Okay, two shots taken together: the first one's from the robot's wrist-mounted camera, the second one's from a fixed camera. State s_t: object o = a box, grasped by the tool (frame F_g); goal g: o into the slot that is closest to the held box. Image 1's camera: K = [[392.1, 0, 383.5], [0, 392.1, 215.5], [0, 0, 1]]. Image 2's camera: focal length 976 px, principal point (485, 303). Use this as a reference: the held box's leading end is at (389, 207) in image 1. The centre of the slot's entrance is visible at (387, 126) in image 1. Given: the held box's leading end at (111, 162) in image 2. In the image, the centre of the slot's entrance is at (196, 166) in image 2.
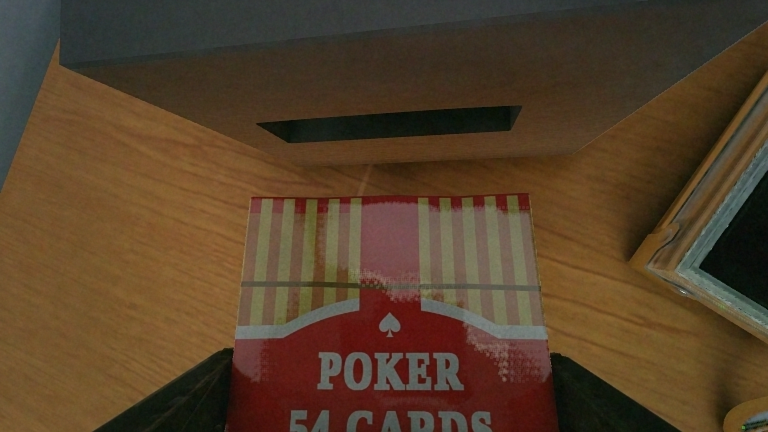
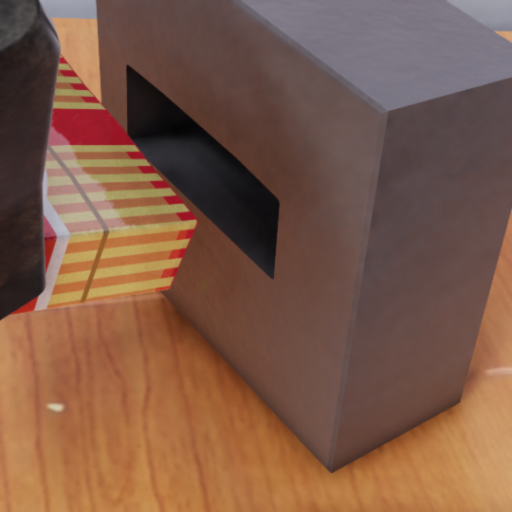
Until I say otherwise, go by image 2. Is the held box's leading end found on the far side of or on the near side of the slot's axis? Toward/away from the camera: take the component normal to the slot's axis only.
near side

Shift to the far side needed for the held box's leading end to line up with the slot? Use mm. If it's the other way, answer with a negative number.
6.8

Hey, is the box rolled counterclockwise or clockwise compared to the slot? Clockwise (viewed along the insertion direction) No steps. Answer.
clockwise

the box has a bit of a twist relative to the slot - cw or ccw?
cw

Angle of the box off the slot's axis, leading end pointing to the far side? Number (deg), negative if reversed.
10.5

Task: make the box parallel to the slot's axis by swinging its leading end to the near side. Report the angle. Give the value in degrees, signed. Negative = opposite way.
10.5

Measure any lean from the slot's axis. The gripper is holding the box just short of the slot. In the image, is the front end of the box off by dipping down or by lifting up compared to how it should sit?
down
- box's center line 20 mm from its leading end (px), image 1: (389, 285)
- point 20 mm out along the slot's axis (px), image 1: (388, 197)
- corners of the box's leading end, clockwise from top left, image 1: (247, 194), (532, 191), (507, 217), (273, 219)
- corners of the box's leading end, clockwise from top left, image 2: (55, 41), (201, 219), (172, 289), (34, 112)
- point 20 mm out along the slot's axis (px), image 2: (122, 186)
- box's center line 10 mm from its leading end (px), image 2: (71, 163)
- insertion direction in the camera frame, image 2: [0.71, -0.33, 0.63]
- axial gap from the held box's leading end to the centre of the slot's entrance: 23.3 mm
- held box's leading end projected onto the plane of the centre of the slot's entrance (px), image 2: (201, 139)
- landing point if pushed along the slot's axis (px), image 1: (387, 117)

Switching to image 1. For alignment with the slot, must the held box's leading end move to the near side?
no

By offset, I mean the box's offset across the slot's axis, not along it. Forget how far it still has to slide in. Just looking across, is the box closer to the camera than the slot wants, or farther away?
closer
